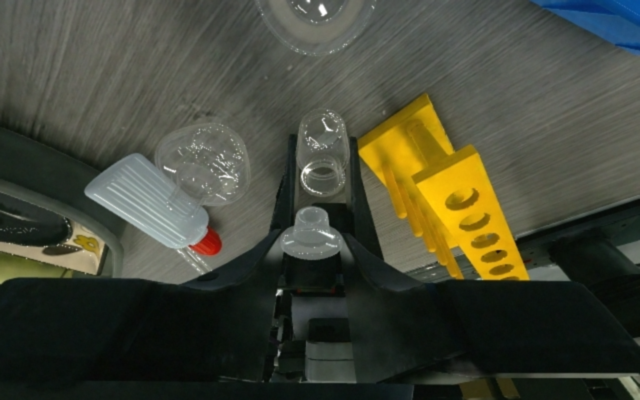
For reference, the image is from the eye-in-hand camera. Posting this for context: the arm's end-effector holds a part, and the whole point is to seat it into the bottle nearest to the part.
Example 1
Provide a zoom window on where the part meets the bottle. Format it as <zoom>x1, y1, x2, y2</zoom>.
<zoom>250, 150, 390, 290</zoom>
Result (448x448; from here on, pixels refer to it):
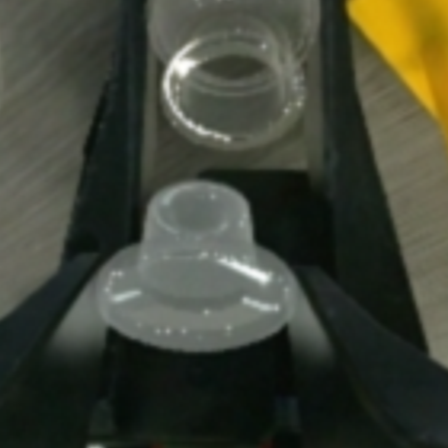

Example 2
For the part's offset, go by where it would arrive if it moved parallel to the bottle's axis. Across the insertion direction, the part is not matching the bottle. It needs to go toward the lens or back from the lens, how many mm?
Toward the lens, 10 mm.

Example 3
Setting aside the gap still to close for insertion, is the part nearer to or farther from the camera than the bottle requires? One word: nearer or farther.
farther
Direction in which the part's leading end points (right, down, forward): [0.00, -0.76, 0.66]
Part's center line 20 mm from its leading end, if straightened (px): (195,290)
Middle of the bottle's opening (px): (233,99)
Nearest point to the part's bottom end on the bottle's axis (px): (233,180)
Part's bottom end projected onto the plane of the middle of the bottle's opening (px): (202,130)
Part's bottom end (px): (198,212)
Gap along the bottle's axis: 26 mm

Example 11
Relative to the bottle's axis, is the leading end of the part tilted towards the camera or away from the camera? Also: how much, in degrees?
Towards, 5 deg

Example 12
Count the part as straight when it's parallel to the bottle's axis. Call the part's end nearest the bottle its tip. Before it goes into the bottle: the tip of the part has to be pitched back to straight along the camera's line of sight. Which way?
Away from the lens
